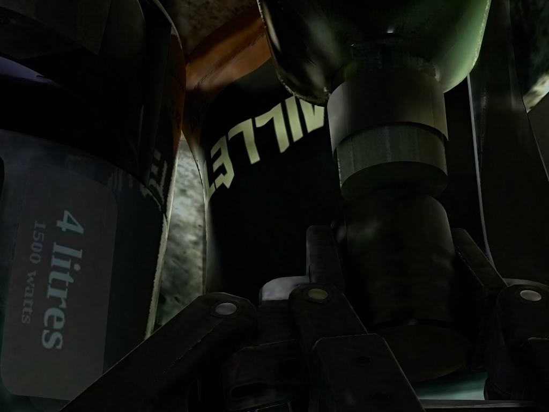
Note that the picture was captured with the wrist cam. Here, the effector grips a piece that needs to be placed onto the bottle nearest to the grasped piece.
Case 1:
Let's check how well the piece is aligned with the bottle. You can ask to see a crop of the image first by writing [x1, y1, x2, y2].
[190, 112, 490, 412]
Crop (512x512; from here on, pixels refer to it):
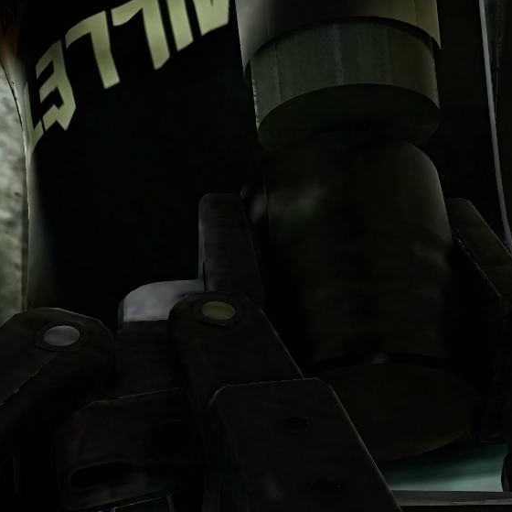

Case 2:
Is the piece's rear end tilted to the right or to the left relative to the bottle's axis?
Right

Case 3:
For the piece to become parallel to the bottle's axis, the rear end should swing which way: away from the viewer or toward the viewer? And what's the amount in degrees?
Away, 14 degrees

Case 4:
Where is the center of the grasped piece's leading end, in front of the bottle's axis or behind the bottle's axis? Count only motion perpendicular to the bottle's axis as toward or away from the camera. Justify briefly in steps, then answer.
Leading end at (338, 196), bottle at (348, 128)
Gap along the axis ≈ 7.5 mm
Pushed straight on, it lands at (334, 153)
Its miss has a component of 23.0 px away from the viewer
Scale that way ≈ 2.84 px/mm
Offset = 23.0 / 2.84 = 8.1 mm
Answer: Behind

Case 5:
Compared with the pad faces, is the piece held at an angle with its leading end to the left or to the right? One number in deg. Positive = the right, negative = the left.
0

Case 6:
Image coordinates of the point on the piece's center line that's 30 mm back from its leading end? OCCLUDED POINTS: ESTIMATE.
(362, 367)

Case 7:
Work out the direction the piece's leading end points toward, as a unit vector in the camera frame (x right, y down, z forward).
[0.01, -0.76, 0.65]

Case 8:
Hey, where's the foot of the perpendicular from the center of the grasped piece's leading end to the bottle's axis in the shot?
(352, 173)

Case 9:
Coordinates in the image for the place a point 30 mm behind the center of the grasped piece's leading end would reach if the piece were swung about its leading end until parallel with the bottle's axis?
(357, 387)
